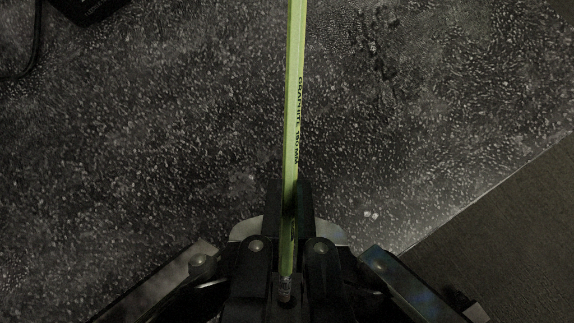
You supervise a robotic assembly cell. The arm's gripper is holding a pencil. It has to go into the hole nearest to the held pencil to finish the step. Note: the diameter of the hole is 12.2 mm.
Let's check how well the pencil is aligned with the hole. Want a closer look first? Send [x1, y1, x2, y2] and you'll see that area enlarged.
[220, 223, 320, 323]
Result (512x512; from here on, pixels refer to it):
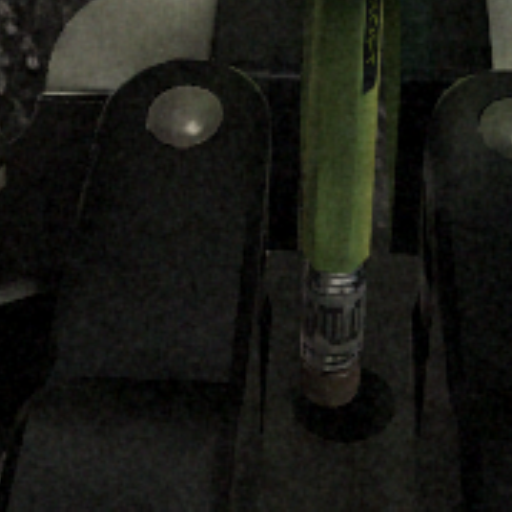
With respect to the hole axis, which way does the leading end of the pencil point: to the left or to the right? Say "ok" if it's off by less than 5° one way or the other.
ok
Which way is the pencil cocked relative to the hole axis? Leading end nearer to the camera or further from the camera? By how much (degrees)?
5° further
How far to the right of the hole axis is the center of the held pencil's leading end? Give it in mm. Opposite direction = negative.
-2
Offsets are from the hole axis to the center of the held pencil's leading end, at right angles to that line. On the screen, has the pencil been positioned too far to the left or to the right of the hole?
It has been positioned too far to the left.
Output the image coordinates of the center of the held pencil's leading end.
[329, 385]
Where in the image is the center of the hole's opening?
[343, 401]
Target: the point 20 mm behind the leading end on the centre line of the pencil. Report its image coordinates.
[335, 246]
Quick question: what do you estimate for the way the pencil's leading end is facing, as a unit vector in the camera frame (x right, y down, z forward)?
[-0.04, 0.94, 0.34]
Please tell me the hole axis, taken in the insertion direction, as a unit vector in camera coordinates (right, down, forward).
[-0.05, 0.97, 0.25]
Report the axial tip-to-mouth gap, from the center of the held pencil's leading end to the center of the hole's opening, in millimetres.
2
